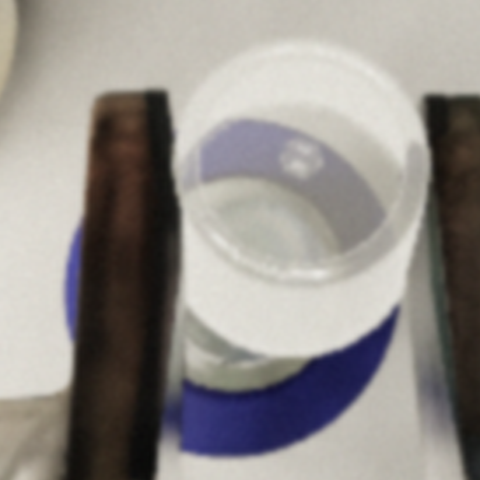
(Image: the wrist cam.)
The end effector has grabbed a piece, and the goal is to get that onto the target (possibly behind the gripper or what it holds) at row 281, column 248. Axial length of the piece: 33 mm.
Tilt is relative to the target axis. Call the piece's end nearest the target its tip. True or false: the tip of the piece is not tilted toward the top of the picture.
True
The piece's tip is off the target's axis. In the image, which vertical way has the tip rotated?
Down
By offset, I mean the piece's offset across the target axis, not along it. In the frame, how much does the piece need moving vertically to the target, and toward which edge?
6 mm, toward the bottom edge
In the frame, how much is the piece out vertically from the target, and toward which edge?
6 mm, toward the top edge
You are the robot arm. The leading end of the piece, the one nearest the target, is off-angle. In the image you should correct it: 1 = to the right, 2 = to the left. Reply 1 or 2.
2
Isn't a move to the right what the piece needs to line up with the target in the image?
No
